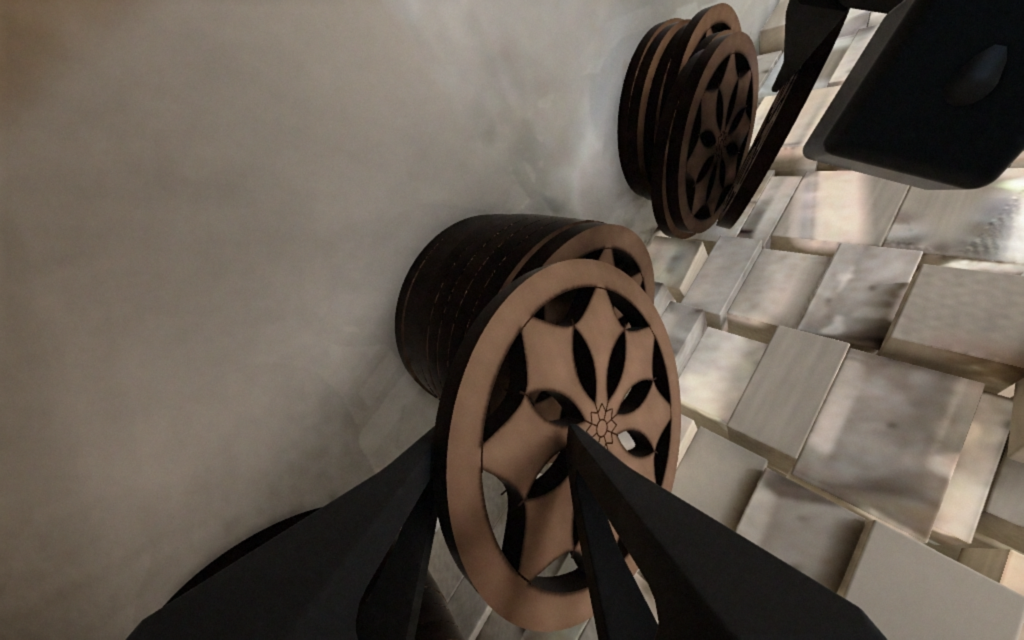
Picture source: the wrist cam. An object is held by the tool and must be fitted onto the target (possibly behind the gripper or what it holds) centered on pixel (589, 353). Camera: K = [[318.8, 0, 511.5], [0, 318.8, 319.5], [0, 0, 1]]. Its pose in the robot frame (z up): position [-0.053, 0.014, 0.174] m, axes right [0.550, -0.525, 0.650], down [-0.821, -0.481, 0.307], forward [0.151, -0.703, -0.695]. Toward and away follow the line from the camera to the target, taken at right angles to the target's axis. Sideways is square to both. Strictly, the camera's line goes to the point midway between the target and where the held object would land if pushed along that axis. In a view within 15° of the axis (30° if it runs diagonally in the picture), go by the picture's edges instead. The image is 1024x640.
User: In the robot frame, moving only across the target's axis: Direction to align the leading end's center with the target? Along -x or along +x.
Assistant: +x
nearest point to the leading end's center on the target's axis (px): x=634, y=374
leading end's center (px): x=582, y=423
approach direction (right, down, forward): [-0.65, -0.31, 0.70]
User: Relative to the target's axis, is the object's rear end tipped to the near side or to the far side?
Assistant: near side
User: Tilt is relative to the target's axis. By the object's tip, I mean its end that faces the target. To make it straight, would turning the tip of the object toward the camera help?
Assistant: Yes
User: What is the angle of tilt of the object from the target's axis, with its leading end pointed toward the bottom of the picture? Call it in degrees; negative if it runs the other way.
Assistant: 17
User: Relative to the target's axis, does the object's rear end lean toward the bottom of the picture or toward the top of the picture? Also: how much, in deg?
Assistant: 17° up
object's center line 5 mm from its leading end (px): x=592, y=425
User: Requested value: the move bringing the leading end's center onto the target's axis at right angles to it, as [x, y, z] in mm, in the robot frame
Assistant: [33.6, -21.7, 0.0]
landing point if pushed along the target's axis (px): x=537, y=393
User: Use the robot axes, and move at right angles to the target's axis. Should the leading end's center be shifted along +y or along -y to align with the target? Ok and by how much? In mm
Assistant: 21.7 mm -y
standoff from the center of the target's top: 27.0 mm
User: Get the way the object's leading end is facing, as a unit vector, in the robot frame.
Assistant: [-0.26, -0.26, -0.93]
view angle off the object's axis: 52°
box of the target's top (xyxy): [489, 224, 654, 465]
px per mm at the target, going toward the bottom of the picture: 1.8
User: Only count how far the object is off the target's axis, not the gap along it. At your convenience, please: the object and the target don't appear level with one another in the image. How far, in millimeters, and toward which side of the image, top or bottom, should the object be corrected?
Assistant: Toward the top, 30.7 mm
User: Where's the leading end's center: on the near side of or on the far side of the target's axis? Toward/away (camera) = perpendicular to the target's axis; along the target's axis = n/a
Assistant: near side
